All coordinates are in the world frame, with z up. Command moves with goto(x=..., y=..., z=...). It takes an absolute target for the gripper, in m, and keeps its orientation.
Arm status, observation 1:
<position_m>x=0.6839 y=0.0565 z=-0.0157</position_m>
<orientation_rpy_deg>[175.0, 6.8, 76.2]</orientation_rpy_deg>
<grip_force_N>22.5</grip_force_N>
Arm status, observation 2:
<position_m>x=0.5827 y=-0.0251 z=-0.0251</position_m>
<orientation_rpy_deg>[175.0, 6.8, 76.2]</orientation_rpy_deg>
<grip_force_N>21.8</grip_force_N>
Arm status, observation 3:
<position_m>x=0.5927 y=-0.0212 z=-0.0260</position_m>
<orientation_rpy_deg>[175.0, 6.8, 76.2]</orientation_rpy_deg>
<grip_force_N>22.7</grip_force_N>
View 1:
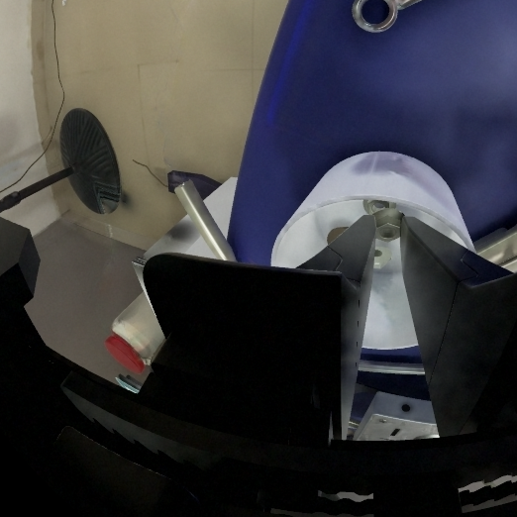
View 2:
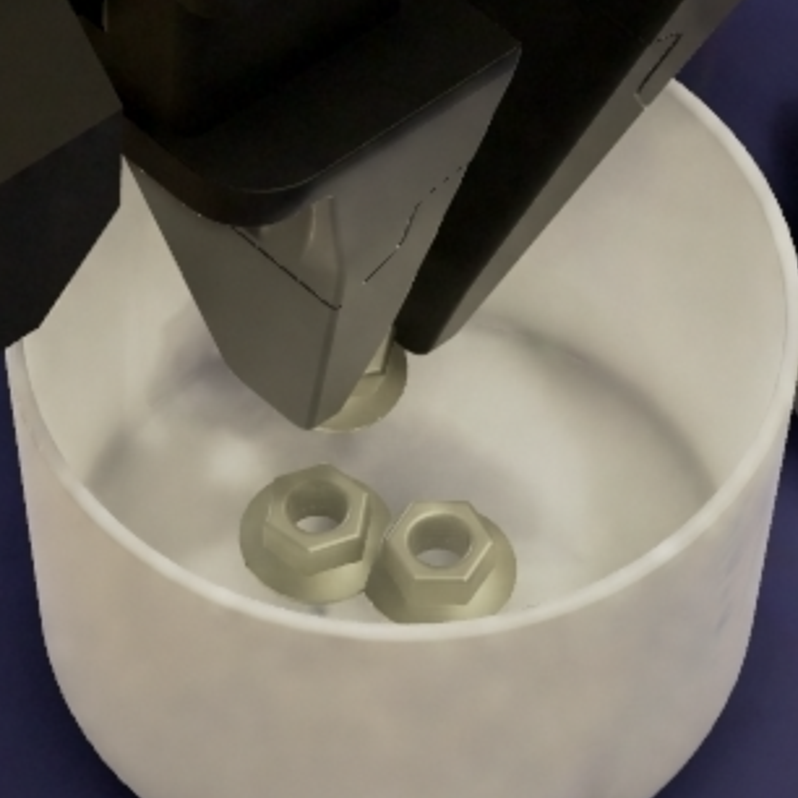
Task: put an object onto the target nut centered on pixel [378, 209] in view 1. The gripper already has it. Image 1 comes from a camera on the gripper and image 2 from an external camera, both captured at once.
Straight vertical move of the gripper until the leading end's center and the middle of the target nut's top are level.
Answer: goto(x=0.5927, y=-0.0212, z=-0.0408)

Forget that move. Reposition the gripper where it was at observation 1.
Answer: goto(x=0.6839, y=0.0565, z=-0.0157)
